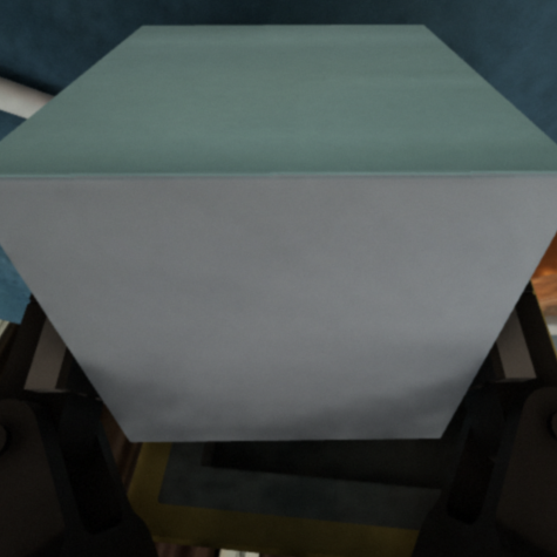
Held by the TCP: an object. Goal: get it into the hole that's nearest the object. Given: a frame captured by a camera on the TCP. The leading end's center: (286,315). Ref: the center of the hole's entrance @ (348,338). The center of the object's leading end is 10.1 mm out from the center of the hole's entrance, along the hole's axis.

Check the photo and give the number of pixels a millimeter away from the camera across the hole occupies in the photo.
3.0
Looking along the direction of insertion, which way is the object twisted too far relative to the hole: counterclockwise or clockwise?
counterclockwise
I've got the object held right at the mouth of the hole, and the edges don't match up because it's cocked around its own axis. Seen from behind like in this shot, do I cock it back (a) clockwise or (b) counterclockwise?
a
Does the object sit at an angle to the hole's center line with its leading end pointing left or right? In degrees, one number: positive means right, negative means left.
2
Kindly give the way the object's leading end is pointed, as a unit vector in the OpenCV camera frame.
[0.00, 0.77, 0.64]
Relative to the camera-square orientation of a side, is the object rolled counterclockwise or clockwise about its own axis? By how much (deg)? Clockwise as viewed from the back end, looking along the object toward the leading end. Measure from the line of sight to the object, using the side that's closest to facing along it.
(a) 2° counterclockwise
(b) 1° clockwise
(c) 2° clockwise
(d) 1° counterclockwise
c
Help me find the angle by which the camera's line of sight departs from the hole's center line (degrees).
25°
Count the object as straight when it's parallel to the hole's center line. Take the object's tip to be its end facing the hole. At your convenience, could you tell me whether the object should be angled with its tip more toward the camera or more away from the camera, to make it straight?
Away
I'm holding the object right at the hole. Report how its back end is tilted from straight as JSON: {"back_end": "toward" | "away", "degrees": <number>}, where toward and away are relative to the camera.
{"back_end": "away", "degrees": 10}
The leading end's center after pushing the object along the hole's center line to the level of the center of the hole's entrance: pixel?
(287,330)
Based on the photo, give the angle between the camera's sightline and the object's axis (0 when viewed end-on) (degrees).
38°
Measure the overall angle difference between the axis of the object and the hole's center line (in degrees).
11°
